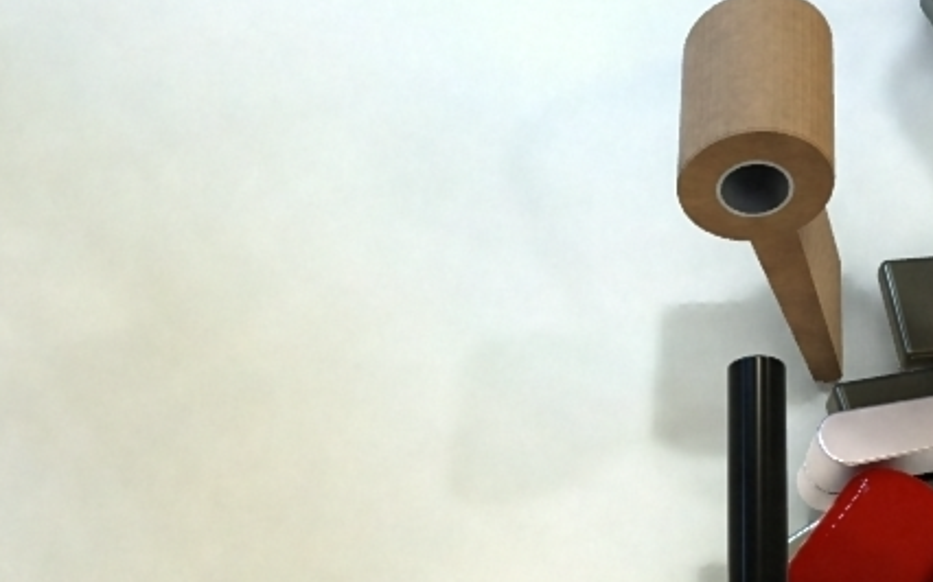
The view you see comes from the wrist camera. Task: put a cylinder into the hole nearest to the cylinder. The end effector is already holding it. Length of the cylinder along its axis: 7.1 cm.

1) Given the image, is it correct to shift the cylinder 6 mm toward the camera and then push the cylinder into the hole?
No. Swing the cylinder's back end 12° toward the camera, pivoting on its leading end. Then make that move, and guide it straight in.
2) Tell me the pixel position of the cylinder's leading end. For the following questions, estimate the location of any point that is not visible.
(756, 366)
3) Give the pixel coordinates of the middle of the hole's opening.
(754, 189)
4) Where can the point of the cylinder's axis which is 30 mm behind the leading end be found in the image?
(757, 562)
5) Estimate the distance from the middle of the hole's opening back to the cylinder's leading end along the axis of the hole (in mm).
27 mm
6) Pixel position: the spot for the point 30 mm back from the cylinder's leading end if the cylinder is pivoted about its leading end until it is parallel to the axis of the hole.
(754, 547)
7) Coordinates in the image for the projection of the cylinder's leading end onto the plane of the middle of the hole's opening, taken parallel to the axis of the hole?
(758, 218)
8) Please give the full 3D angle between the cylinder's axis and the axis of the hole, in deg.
12°
